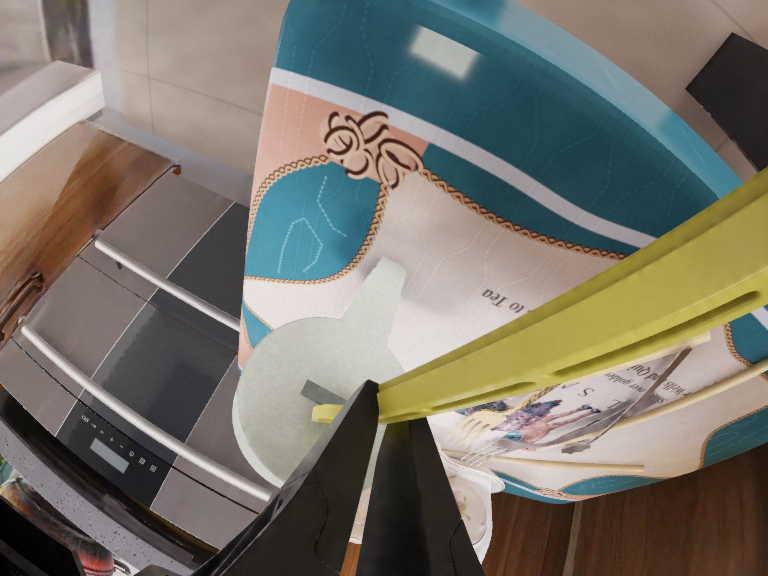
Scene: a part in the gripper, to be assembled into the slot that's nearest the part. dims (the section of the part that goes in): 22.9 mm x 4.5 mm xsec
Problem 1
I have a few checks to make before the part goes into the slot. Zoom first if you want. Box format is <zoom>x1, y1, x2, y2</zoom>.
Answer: <zoom>250, 280, 490, 520</zoom>
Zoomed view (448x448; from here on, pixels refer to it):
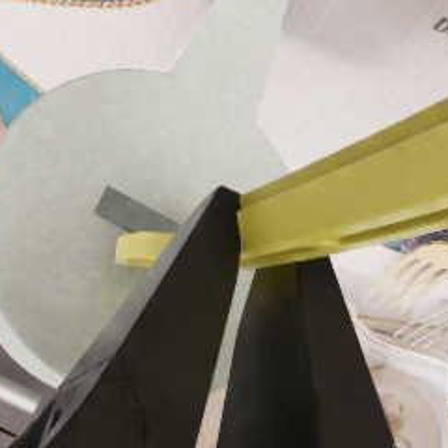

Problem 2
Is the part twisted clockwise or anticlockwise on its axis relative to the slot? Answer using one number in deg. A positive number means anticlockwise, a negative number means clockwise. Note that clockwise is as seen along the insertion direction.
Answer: 18.4

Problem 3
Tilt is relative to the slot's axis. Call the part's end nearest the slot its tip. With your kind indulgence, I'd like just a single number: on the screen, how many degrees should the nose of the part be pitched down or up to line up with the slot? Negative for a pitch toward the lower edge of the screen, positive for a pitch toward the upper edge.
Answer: -6.4°

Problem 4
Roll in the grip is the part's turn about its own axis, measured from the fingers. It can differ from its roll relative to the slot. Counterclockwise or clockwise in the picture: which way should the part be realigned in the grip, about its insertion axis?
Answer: clockwise

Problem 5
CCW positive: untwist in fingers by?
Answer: -14.3°

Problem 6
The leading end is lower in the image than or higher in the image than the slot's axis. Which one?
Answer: Lower

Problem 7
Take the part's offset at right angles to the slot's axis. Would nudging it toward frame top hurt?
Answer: No

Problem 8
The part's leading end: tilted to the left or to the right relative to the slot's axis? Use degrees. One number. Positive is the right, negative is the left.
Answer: 2.3

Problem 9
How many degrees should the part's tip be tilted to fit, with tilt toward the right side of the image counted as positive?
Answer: -2.3°

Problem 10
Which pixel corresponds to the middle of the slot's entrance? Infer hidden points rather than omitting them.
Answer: [154, 227]

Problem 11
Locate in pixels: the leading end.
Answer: [164, 260]

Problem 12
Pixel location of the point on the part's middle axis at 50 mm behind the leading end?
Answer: [263, 231]

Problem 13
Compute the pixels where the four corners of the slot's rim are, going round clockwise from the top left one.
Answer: [107, 184], [212, 241], [201, 269], [93, 212]

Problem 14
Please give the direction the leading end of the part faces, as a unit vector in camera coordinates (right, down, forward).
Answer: [-0.38, 0.39, 0.84]

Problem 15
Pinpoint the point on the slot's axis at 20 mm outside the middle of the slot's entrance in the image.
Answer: [187, 203]

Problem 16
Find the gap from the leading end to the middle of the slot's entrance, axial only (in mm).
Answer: 2.2 mm

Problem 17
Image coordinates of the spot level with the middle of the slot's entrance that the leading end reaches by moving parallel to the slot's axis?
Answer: [160, 262]
